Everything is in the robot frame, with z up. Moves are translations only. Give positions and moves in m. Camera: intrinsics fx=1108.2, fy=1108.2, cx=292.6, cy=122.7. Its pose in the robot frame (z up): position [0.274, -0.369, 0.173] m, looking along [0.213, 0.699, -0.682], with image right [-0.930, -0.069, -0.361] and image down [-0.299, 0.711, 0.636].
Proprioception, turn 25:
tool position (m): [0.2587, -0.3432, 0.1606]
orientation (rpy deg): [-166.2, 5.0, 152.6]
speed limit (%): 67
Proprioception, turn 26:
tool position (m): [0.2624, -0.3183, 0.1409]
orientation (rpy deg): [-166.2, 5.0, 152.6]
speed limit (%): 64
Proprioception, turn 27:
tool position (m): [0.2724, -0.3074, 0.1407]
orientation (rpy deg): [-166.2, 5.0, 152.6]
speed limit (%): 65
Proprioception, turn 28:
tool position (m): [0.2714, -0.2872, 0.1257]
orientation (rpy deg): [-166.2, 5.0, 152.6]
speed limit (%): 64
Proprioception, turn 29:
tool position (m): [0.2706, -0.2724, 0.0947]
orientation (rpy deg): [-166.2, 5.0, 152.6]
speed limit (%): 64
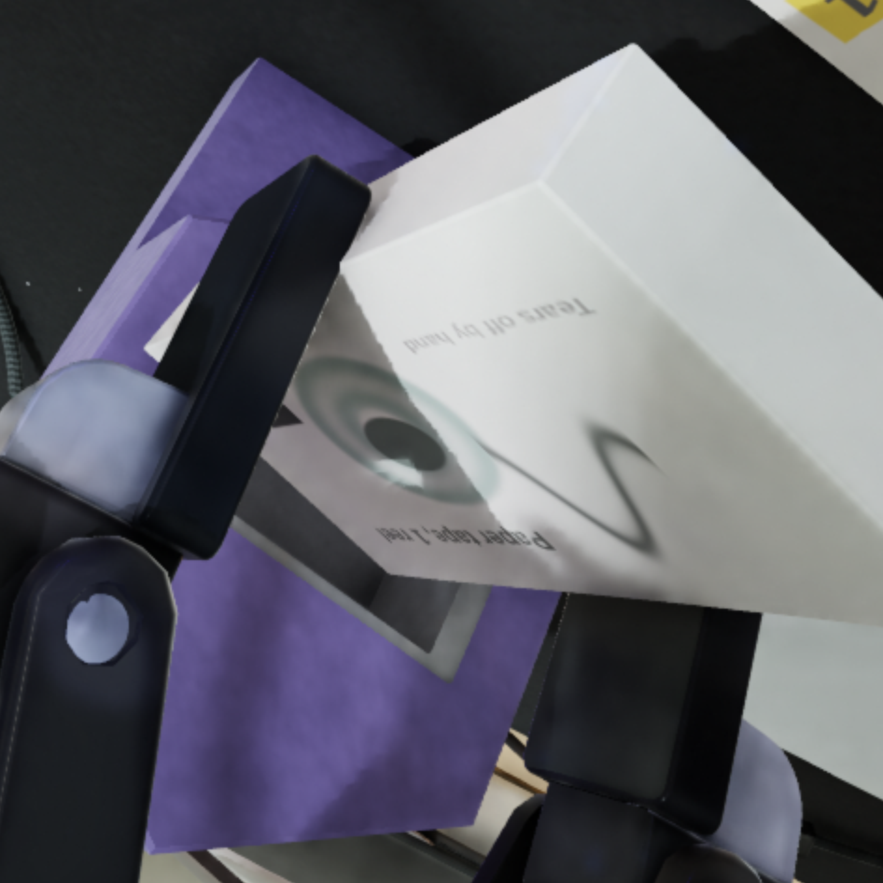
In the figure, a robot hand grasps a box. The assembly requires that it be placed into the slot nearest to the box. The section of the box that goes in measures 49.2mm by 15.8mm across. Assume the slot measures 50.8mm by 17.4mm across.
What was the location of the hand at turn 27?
[0.2724, -0.3074, 0.1407]
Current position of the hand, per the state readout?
[0.2706, -0.2724, 0.0947]
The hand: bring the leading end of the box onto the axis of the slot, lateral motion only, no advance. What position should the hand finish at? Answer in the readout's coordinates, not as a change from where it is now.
[0.2593, -0.2643, 0.1005]
